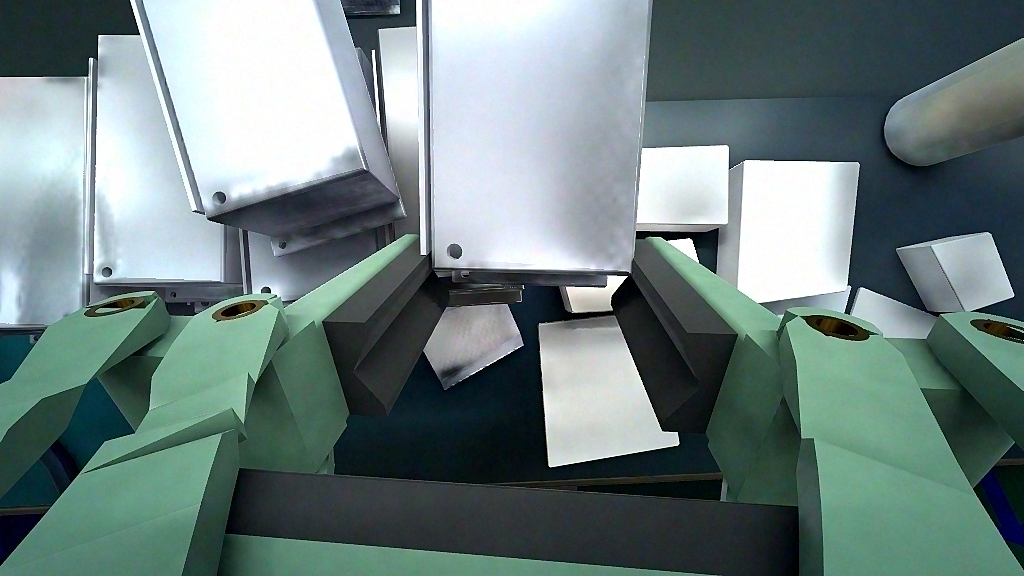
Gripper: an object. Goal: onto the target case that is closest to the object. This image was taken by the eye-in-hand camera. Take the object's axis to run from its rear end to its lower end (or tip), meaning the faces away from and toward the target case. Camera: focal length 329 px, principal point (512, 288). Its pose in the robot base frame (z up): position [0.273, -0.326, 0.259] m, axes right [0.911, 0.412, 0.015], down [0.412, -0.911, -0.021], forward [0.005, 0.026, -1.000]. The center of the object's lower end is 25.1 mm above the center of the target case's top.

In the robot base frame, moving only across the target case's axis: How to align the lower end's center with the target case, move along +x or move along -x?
-x
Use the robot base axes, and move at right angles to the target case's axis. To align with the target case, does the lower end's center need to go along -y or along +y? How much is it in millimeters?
-y, 11.2 mm
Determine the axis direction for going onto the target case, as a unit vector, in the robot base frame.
[0.00, 0.00, -1.00]
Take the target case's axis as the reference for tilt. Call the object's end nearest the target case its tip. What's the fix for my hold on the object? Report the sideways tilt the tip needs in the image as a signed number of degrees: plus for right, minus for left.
-7°
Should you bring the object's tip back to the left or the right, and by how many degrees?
The left, 7°
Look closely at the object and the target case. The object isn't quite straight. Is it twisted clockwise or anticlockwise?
clockwise
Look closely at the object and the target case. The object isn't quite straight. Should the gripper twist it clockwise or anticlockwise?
anticlockwise
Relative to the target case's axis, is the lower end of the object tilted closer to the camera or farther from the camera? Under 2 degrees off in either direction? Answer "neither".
farther
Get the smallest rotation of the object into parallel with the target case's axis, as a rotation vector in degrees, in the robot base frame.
[-11, 1, 0]
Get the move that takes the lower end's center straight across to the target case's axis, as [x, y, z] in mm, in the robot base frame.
[-29.4, -11.2, 0.0]
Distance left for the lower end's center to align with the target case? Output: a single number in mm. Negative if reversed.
30.9
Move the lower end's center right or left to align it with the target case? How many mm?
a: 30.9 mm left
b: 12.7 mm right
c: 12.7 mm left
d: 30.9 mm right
a
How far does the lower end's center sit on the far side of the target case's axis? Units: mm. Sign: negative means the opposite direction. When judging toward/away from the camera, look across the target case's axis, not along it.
-5.8
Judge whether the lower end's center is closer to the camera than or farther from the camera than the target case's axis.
closer
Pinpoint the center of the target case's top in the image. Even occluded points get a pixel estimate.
(449, 145)
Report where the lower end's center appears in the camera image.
(532, 116)
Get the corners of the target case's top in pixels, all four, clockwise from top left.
(375, 26), (502, 17), (523, 264), (395, 275)
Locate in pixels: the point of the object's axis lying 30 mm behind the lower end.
(530, 68)
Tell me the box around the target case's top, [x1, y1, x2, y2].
[375, 17, 523, 275]
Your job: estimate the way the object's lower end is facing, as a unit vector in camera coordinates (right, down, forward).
[0.08, -0.14, 0.99]
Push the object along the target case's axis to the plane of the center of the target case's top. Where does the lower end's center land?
(527, 150)
